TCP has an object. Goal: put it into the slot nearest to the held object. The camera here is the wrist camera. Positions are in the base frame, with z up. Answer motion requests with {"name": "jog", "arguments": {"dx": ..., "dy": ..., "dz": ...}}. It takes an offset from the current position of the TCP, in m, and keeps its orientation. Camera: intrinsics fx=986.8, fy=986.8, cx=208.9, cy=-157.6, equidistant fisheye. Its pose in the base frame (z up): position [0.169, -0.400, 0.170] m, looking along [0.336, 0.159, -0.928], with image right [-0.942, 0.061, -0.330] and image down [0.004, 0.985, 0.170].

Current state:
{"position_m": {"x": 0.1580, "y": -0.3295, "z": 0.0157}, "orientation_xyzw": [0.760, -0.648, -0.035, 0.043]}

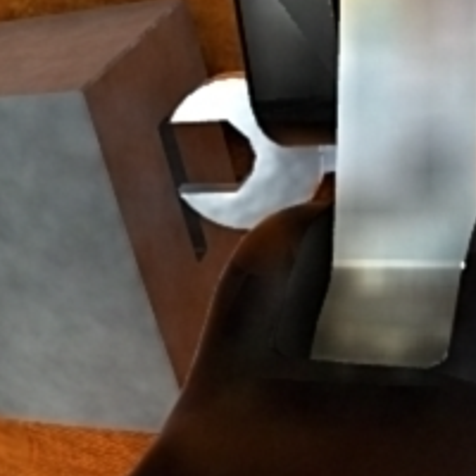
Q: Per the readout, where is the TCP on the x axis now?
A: 0.1580 m
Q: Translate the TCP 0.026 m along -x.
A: {"name": "jog", "arguments": {"dx": -0.0260, "dy": 0.0000, "dz": 0.0000}}
